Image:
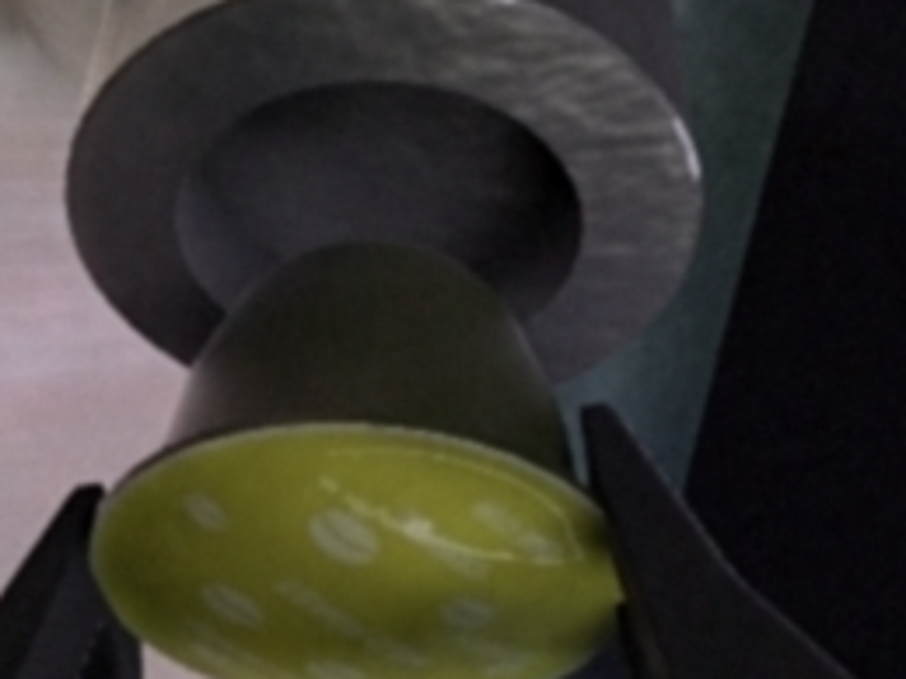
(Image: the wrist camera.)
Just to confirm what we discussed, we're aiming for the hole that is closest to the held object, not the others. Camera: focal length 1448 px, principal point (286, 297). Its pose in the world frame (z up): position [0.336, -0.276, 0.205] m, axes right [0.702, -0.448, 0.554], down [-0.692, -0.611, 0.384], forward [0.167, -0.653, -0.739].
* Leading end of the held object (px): (373, 320)
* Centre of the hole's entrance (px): (377, 235)
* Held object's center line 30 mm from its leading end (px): (360, 545)
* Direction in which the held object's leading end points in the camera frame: [0.08, -0.74, 0.66]
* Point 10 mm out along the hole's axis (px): (374, 303)
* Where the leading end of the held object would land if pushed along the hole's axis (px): (375, 287)
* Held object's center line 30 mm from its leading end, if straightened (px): (363, 547)

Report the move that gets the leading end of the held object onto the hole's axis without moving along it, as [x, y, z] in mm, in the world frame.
[2.7, 7.8, 2.6]

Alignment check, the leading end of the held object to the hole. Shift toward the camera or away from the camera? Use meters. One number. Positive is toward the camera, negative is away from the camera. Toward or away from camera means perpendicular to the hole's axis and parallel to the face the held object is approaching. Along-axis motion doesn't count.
0.0087

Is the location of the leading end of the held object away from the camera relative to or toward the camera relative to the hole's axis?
Away

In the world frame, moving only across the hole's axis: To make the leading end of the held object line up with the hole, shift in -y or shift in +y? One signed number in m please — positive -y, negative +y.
-0.0078

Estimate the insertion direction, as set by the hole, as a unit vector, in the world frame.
[0.68, 0.00, -0.73]

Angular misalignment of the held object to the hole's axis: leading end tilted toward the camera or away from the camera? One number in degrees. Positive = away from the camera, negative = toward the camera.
1

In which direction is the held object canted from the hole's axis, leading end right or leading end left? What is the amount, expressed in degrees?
Right, 1 degree

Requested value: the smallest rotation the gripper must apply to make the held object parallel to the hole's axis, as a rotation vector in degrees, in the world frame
[1, 0, 1]
